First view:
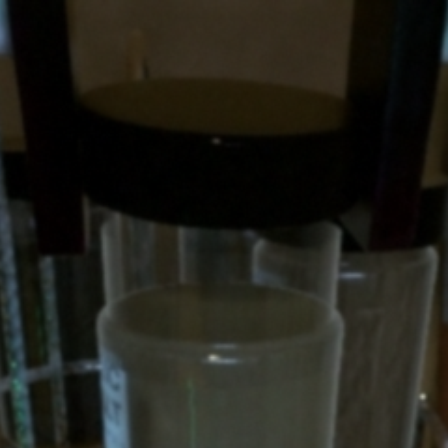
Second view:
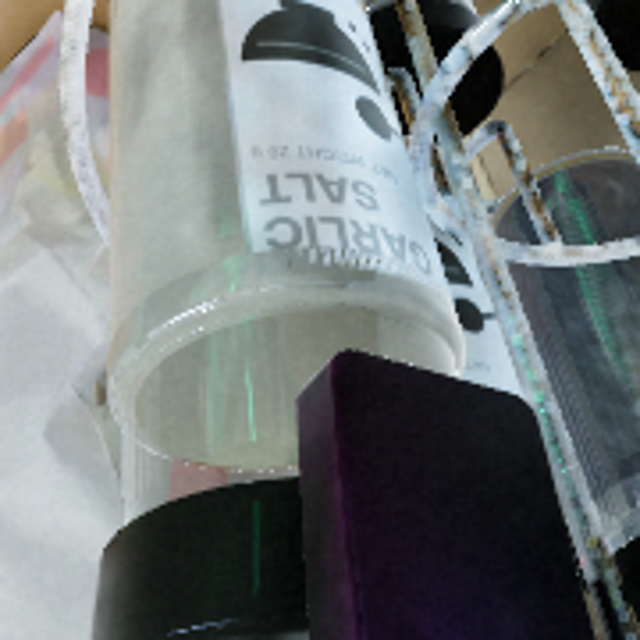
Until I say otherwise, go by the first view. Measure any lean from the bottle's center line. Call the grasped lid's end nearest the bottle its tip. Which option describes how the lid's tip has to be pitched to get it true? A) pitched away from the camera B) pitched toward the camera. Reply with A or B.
B
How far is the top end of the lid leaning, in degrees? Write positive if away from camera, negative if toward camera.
-7.1°
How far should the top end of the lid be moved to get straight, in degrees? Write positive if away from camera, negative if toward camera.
+7.1°
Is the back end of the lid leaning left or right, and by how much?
Right, 2.0°
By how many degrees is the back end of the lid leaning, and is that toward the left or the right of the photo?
2.0°, toward the right.
